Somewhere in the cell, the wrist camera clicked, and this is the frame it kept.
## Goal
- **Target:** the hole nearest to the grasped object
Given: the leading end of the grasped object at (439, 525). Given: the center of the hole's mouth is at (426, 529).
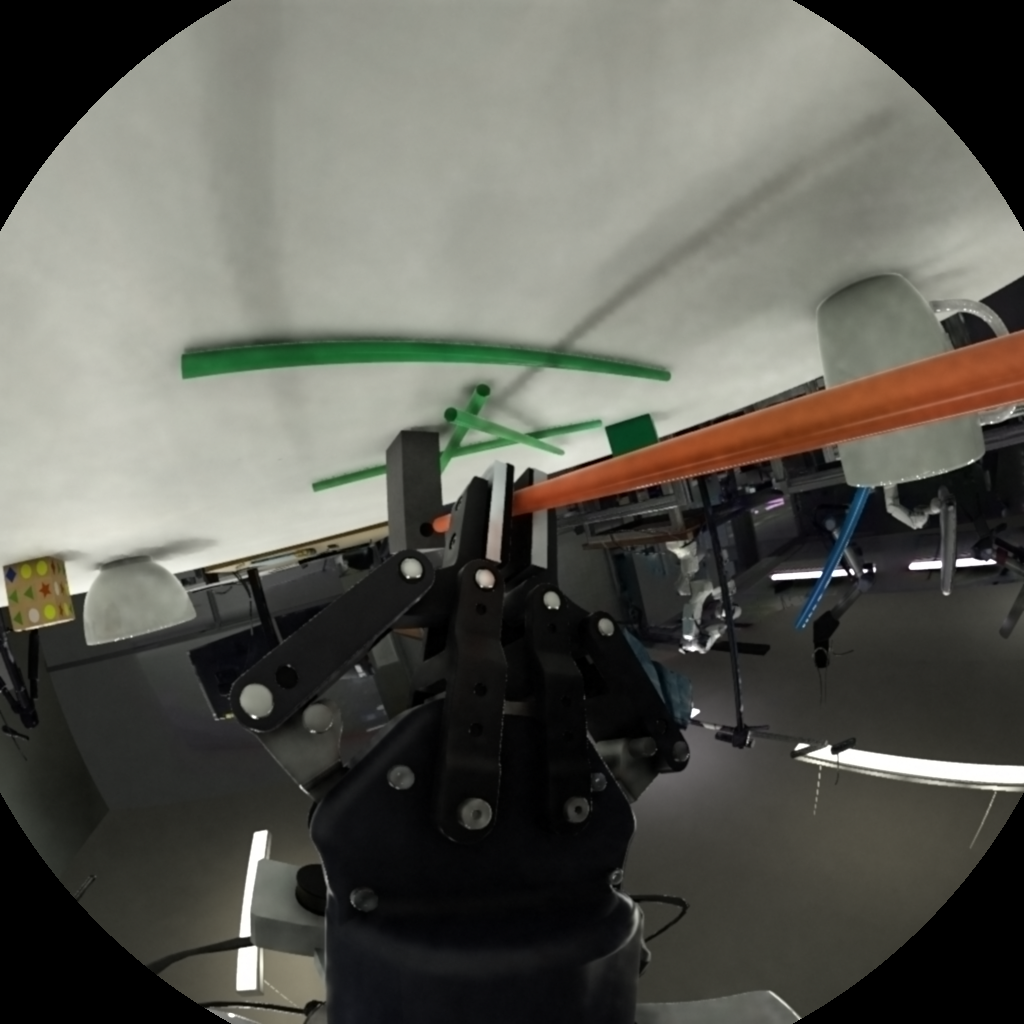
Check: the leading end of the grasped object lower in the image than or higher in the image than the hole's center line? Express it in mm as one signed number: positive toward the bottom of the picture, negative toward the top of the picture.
0

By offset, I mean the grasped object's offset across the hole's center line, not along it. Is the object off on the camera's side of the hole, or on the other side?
the other side

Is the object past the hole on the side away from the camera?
Yes

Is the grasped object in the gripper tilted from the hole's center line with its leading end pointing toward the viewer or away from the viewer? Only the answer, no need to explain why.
away

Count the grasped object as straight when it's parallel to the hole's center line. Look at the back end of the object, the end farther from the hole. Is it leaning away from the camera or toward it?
Toward it

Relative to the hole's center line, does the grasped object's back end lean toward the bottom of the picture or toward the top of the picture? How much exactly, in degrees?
1° down

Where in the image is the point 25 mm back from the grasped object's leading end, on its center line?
(453, 521)

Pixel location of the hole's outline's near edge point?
(420, 532)

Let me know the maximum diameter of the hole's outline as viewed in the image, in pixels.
15

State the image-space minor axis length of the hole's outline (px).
14

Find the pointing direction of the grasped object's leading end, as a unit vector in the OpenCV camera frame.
[-0.43, 0.10, 0.90]

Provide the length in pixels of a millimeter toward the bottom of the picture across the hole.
1.8

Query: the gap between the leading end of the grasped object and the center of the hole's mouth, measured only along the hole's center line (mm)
14

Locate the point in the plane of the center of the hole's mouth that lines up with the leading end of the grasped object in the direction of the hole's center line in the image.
(431, 528)

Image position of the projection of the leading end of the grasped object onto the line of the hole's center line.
(434, 526)
